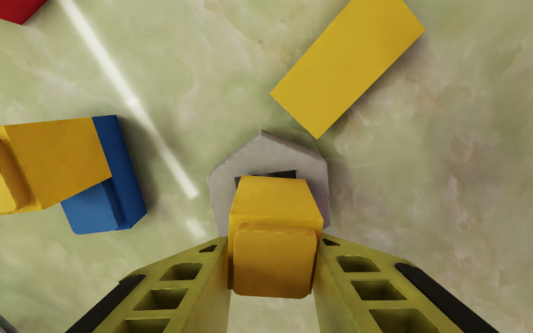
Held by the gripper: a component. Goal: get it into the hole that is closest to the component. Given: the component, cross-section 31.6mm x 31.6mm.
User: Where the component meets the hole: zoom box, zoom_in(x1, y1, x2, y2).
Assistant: zoom_in(160, 140, 320, 300)
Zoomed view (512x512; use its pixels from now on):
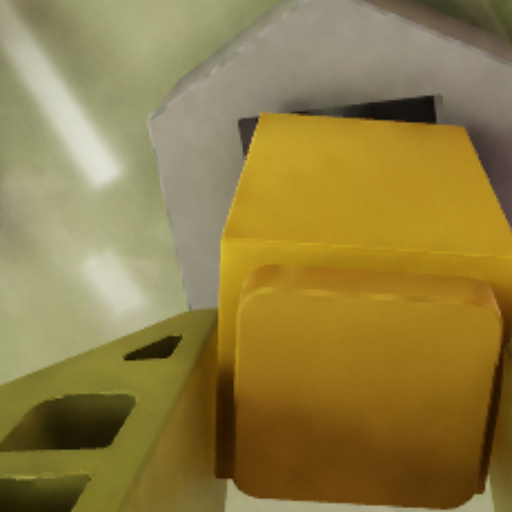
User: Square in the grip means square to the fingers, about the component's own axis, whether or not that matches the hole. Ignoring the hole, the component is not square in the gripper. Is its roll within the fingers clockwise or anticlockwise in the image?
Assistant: Clockwise
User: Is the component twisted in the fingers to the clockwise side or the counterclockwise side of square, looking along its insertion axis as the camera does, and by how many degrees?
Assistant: the clockwise side, 7 degrees
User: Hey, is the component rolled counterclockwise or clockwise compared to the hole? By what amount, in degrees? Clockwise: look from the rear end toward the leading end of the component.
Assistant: clockwise, 12°
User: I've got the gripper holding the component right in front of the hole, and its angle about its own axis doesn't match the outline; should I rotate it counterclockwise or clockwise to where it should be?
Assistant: Rotate it 12° counterclockwise.
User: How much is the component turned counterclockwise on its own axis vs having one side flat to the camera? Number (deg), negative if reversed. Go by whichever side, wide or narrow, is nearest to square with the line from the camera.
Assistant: -7
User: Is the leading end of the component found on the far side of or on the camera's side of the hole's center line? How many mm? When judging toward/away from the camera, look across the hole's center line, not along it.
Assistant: far side, 0.3 mm
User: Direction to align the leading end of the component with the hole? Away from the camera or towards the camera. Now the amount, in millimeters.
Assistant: towards, 0.3 mm
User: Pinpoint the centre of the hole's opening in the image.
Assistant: (352, 200)
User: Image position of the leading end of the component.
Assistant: (354, 210)
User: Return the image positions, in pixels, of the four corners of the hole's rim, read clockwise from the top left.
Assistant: (237, 119), (442, 93), (460, 276), (269, 297)
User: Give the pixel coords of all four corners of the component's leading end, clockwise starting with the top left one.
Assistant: (260, 111), (465, 125), (441, 301), (252, 289)
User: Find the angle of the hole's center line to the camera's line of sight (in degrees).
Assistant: 26°
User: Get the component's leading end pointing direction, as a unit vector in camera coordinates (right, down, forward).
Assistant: [0.00, -0.30, 0.95]
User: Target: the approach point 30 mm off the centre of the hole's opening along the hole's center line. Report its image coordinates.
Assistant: (353, 306)
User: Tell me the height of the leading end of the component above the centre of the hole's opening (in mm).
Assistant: 3.2 mm
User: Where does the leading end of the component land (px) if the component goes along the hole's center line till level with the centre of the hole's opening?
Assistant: (354, 202)
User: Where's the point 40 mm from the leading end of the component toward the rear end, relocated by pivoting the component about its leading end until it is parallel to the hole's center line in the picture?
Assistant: (358, 380)
